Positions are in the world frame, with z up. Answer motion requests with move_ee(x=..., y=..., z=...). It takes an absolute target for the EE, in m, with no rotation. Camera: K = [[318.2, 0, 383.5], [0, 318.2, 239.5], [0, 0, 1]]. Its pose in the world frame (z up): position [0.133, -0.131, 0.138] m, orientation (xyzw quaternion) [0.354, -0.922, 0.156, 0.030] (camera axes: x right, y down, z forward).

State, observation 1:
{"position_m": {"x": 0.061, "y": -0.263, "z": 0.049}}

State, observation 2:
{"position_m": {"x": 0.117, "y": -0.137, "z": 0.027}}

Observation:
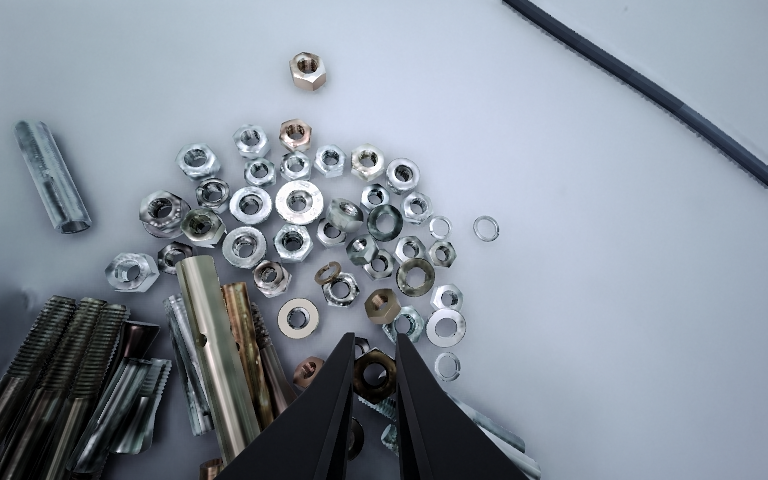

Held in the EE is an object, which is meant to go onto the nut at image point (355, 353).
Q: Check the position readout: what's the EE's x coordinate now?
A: 0.117 m
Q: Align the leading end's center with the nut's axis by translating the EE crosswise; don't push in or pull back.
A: move_ee(x=0.125, y=-0.137, z=0.027)
